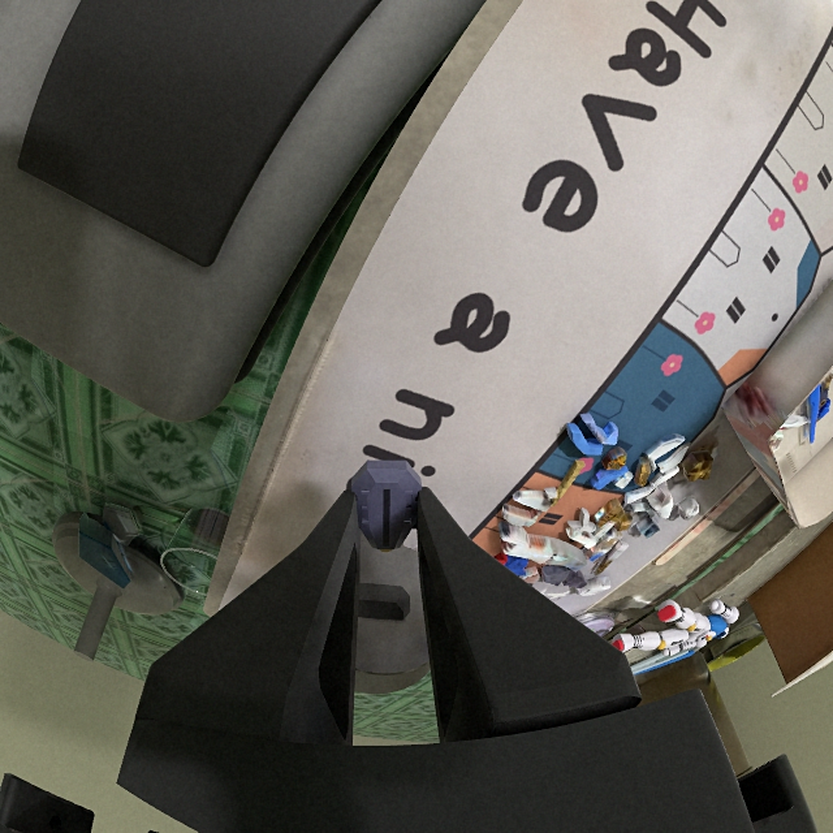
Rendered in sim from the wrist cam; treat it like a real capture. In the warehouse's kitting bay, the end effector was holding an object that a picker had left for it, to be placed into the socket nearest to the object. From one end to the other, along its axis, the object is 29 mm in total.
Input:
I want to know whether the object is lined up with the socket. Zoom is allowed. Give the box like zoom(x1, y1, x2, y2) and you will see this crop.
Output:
zoom(230, 390, 540, 700)
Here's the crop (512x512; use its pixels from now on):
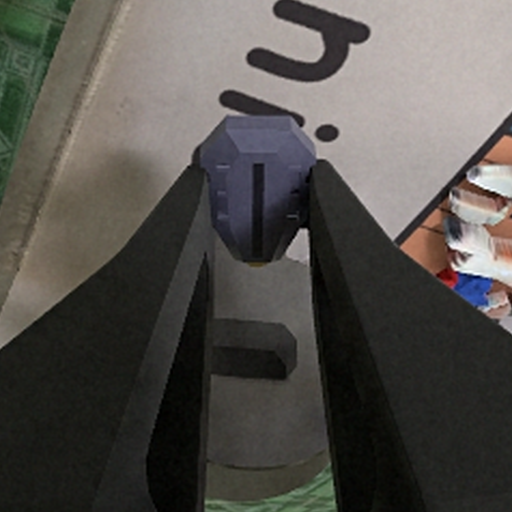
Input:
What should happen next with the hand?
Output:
Tilt the object's back end 10.0° right and 7.4° closer to the camera, pivoting on its leading end. Shift the object 3.2 mm right and 6.3 mm farther from the camera. Then slide it straight in.
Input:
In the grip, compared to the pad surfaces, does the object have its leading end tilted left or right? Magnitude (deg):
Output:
Left, 2.4°
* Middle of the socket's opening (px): (248, 348)
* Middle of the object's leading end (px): (257, 257)
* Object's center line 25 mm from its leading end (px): (258, 142)
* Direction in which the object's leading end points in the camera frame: [-0.05, 0.89, 0.45]
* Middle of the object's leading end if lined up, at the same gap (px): (281, 236)
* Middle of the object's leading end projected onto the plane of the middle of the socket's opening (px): (228, 367)
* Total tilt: 12.5°
